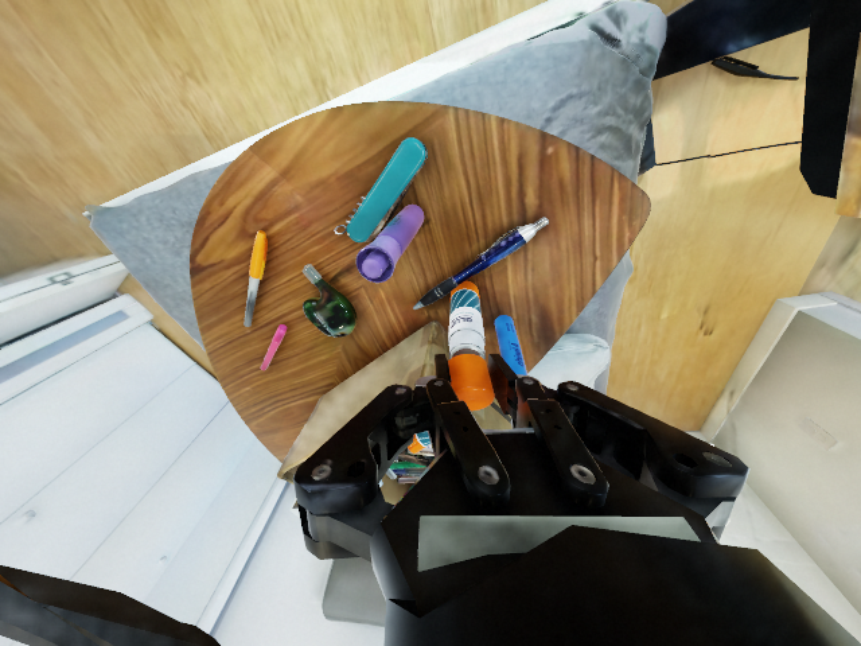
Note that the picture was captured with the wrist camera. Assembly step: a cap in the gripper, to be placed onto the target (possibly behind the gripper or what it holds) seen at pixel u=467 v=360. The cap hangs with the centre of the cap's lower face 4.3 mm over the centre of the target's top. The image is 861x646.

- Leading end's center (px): (465, 366)
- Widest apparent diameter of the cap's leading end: 41 px
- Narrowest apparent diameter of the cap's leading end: 24 px
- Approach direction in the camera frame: [0.11, -0.56, 0.82]
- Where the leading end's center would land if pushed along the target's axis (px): (465, 362)
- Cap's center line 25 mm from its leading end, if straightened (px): (465, 396)
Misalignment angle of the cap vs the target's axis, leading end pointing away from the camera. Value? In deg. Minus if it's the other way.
-10
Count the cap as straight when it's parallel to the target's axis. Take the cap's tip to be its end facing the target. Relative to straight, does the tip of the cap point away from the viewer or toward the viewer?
toward
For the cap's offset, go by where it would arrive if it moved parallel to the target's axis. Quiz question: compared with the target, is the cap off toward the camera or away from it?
Away from it
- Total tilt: 12 degrees
